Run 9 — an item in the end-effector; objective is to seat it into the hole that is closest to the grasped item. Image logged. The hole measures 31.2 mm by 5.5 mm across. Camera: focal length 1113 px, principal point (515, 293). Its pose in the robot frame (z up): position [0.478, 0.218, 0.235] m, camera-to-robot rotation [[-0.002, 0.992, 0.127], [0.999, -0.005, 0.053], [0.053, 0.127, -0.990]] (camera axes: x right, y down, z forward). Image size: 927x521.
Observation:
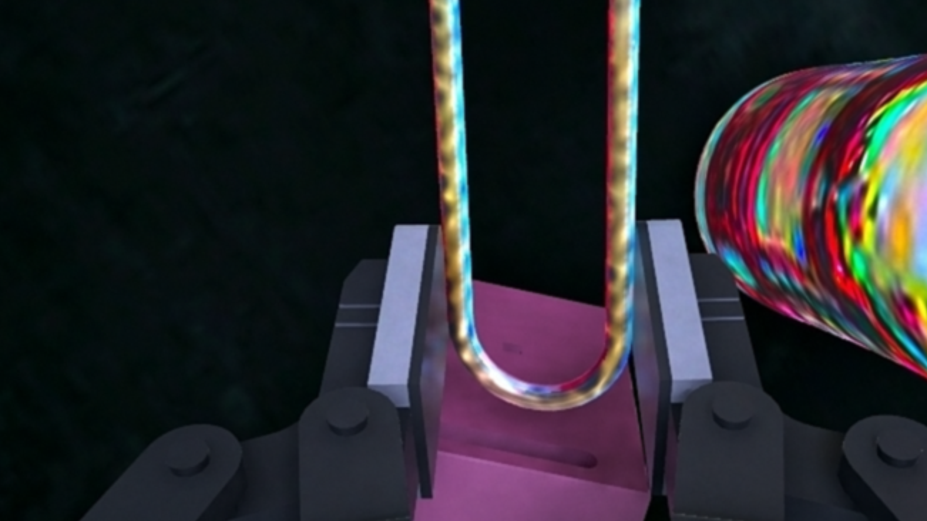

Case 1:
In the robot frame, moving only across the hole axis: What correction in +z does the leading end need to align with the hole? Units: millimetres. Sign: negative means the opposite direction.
-3
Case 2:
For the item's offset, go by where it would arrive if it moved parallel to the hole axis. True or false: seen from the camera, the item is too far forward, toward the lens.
True
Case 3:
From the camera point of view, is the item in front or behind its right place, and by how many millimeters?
In front, 3 mm
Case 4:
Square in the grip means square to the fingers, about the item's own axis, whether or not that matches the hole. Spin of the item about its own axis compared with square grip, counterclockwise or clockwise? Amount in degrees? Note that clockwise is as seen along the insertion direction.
14° clockwise
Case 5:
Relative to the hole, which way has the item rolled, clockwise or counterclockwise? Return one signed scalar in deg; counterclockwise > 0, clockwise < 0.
-13
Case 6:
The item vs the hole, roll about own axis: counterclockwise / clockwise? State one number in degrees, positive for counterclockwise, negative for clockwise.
-13
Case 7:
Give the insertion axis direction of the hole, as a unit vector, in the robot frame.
[0.94, -0.20, -0.28]
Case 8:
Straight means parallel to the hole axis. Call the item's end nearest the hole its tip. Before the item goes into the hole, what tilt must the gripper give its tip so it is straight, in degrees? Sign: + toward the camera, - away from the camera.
+3°
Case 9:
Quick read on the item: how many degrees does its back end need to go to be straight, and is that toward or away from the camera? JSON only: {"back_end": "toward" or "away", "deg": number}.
{"back_end": "away", "deg": 3}
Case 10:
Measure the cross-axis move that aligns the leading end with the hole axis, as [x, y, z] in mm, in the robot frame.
[-1.7, -3.3, -3.2]
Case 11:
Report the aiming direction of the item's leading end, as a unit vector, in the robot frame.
[0.95, 0.07, -0.29]
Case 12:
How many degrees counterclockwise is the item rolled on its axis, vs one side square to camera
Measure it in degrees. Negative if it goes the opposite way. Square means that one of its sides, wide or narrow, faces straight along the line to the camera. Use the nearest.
-15
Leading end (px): (542, 408)
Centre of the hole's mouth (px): (508, 443)
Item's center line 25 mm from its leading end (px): (535, 268)
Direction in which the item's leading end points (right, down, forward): [0.05, 0.91, 0.41]
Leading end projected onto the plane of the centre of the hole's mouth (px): (529, 458)
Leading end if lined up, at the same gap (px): (521, 394)
